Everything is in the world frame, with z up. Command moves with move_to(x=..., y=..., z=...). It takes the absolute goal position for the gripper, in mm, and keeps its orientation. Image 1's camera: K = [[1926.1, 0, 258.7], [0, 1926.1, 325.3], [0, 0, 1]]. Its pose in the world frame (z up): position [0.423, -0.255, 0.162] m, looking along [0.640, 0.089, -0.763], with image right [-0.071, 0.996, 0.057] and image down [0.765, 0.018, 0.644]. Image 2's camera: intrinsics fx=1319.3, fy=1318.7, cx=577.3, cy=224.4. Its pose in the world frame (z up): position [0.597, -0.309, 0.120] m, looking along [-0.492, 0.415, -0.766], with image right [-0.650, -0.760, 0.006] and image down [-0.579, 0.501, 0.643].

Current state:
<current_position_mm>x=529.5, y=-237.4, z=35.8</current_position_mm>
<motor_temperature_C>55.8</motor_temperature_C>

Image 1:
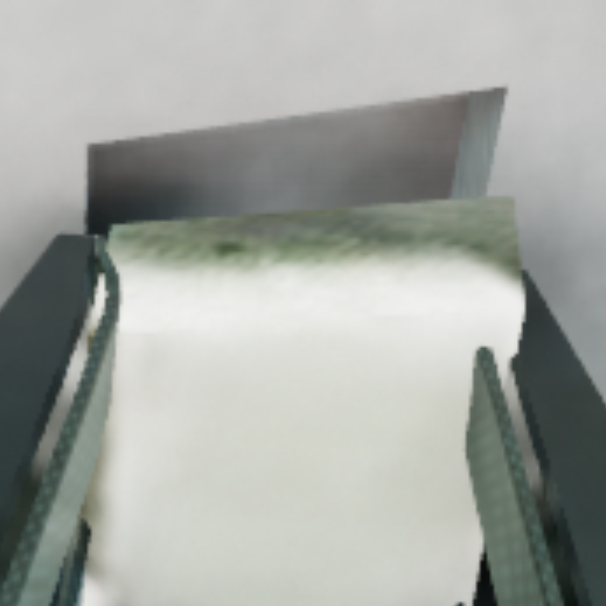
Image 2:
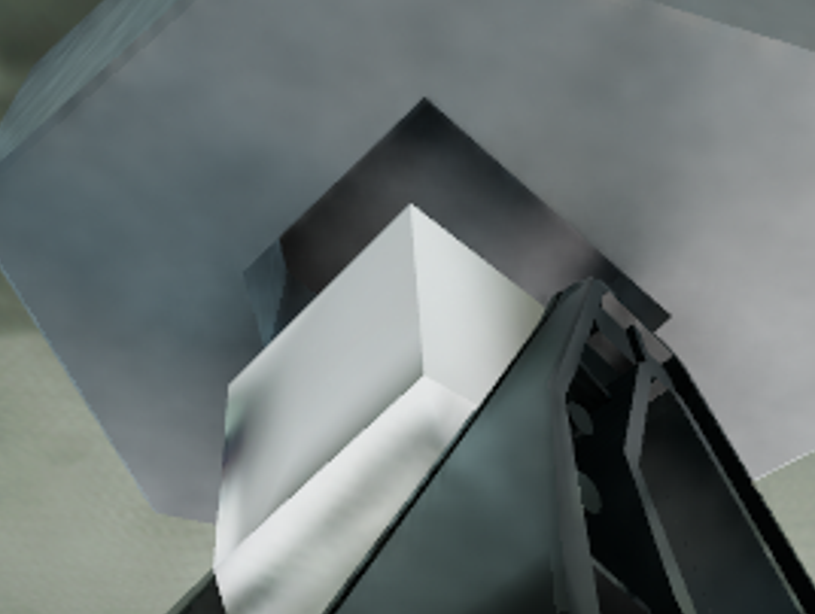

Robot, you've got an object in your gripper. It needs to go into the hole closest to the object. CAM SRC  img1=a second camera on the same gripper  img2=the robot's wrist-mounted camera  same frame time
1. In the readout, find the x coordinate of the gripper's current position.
529.5
